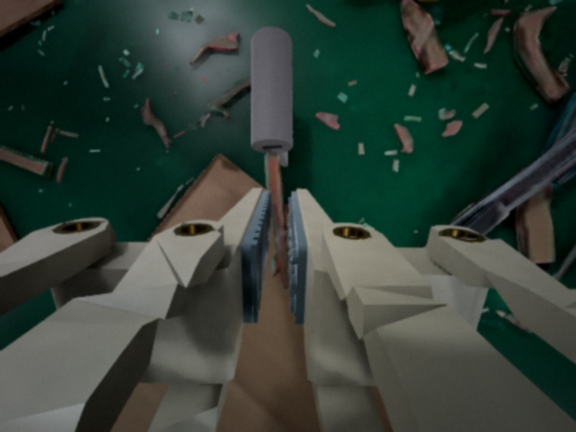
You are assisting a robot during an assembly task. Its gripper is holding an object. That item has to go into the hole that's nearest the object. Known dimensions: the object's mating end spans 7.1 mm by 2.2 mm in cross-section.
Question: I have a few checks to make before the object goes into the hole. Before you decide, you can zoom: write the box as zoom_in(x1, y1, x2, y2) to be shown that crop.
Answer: zoom_in(210, 110, 330, 230)
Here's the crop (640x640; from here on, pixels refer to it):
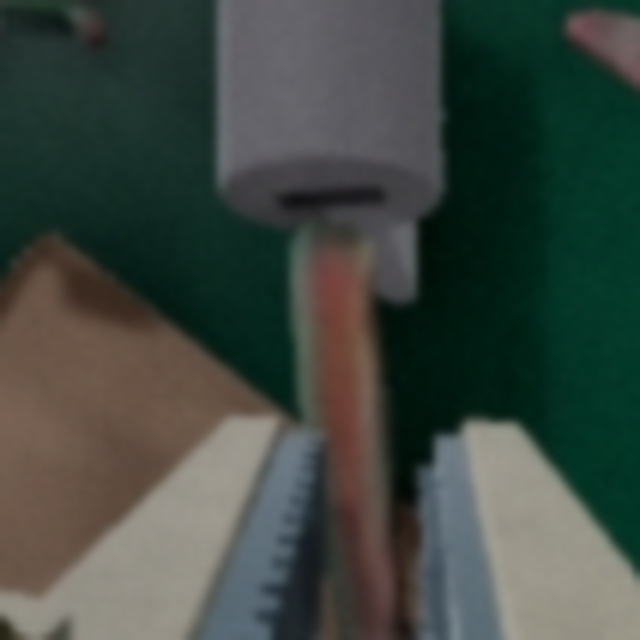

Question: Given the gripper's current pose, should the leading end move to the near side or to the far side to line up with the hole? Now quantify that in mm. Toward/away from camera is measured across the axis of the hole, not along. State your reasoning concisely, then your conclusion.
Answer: Leading end at (326, 217), hole at (331, 198)
Gap along the axis ≈ 2.2 mm
Pushed straight in, it lands at (325, 190)
Its miss has a component of 7.4 px to the near side
Scale that way ≈ 4.37 px/mm
Offset = 7.4 / 4.37 = 1.7 mm
Answer: 1.7 mm to the far side

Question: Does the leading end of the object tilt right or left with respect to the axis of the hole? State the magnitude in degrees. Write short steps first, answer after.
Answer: Leading end at (326, 217)
30 mm back along its center line: (365, 594)
If it were straight, that would be at (327, 596)
The difference has a component of 37.7 px right
At about 12.92 px/mm, that's 37.7 / 12.92 = 2.9 mm
Its rear end leans asin(2.9 / 30) = 6° that way, so its leading end points left
Answer: 6° left
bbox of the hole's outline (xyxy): [272, 185, 390, 209]
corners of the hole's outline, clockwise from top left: (272, 193), (381, 185), (390, 202), (284, 209)
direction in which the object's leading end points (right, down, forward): [-0.11, -0.99, 0.06]
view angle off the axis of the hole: 70°
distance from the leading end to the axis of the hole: 1.7 mm
